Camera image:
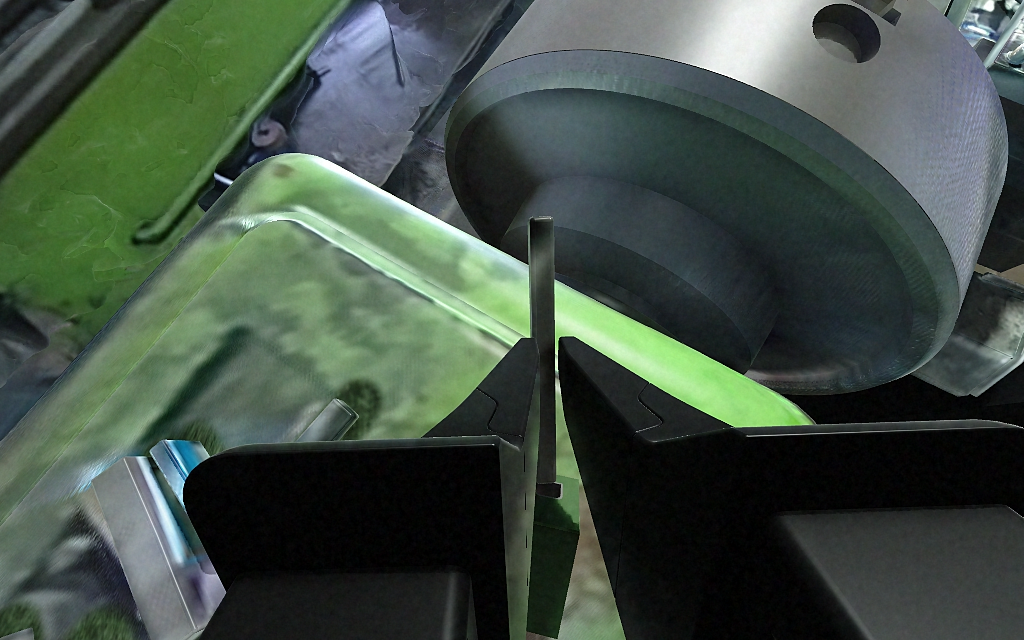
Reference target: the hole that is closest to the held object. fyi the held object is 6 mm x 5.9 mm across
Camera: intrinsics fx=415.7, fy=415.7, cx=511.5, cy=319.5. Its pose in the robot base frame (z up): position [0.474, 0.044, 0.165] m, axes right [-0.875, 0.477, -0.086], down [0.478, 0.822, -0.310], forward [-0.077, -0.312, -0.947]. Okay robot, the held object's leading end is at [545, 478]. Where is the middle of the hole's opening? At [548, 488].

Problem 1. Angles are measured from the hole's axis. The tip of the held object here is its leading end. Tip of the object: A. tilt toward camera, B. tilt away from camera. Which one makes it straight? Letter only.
A
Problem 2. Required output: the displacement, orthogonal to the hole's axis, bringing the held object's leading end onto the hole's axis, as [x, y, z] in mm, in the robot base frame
[0.0, 2.3, 3.0]
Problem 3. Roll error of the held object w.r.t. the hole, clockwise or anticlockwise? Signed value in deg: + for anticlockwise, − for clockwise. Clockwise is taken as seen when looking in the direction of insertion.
11.9
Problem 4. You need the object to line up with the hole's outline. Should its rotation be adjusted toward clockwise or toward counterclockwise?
It should be adjusted toward clockwise.
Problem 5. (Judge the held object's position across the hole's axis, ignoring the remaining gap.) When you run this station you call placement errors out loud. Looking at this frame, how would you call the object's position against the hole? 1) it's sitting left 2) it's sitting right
1
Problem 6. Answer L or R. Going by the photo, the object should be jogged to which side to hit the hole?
R
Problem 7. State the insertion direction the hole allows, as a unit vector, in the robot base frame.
[0.57, 0.65, -0.50]
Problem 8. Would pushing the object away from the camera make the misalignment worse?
Yes
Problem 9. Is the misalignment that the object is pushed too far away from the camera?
Yes
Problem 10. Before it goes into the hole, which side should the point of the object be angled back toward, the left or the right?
It should be angled back toward the left.
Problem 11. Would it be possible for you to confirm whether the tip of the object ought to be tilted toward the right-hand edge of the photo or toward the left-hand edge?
It ought to be tilted toward the left-hand edge.
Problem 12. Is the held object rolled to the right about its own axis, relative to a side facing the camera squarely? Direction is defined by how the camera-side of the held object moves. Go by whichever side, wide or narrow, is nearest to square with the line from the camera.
yes
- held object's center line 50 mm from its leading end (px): [542, 309]
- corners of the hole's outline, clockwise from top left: [537, 479], [561, 484], [560, 498], [535, 493]
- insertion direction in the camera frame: [-0.14, 0.96, 0.23]
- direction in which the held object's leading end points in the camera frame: [0.03, 0.97, 0.24]
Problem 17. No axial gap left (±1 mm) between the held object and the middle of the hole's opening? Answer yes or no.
yes
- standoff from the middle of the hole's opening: 0.6 mm
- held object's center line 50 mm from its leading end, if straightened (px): [575, 311]
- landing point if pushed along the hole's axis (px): [544, 480]
